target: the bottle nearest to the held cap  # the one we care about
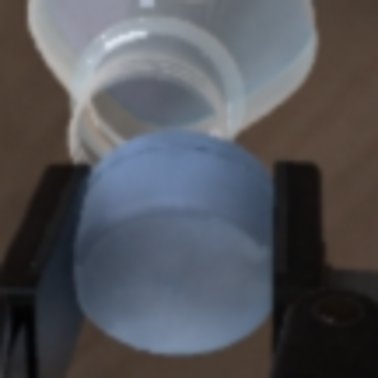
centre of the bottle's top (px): (147, 144)
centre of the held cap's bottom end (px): (182, 206)
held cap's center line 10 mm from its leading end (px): (177, 255)
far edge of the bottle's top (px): (135, 212)
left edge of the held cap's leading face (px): (84, 192)
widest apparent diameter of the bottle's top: 158 px
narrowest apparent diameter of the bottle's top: 140 px
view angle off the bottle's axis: 30°
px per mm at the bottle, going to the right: 5.9
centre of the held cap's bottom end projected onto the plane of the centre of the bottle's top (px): (189, 158)
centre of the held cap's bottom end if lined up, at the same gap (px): (136, 190)

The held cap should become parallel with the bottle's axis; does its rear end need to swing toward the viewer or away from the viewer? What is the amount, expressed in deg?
11° toward

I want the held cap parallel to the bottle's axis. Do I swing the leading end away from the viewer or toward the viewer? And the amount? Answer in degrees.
11° away

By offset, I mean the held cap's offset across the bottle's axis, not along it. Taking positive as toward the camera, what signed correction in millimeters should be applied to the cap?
+1.4 mm

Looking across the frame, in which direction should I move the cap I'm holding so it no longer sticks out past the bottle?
To the left.

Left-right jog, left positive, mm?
7.4 mm
